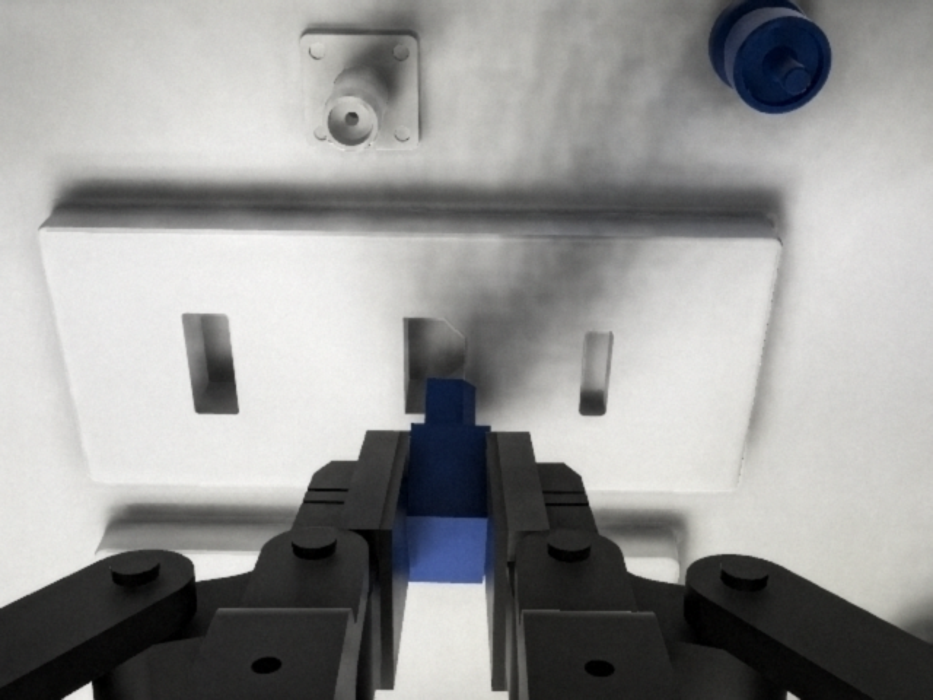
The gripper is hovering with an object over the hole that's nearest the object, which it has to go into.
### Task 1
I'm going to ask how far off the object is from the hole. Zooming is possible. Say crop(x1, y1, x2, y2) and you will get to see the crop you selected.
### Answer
crop(260, 240, 620, 600)
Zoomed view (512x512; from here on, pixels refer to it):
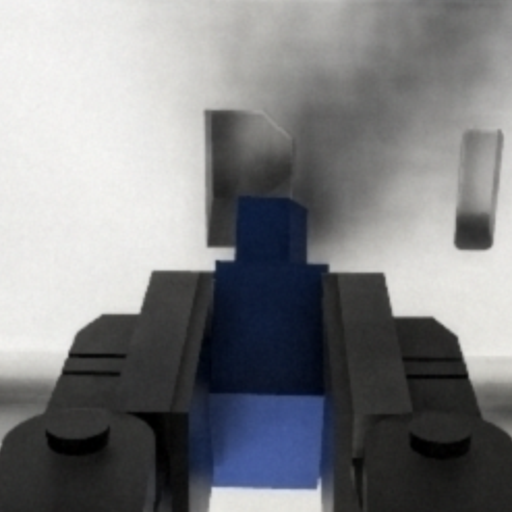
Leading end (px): [270, 239]
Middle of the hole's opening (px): [248, 181]
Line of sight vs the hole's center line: 31°
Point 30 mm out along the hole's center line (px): [238, 336]
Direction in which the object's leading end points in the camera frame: [0.01, -0.78, 0.63]
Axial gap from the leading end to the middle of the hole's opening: 4.4 mm
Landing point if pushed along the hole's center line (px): [271, 219]
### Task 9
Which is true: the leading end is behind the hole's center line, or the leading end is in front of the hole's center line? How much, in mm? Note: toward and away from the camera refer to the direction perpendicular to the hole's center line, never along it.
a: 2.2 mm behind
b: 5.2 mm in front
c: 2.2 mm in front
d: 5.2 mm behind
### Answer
d
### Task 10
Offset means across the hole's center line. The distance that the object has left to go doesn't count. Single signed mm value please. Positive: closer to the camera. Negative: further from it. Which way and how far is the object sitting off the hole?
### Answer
-5.2
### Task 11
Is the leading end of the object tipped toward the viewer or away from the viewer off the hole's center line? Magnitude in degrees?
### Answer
21° toward
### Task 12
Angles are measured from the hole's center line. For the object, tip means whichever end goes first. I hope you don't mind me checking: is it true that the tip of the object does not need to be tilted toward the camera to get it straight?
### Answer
Yes
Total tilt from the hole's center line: 21°
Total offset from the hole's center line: 5.9 mm
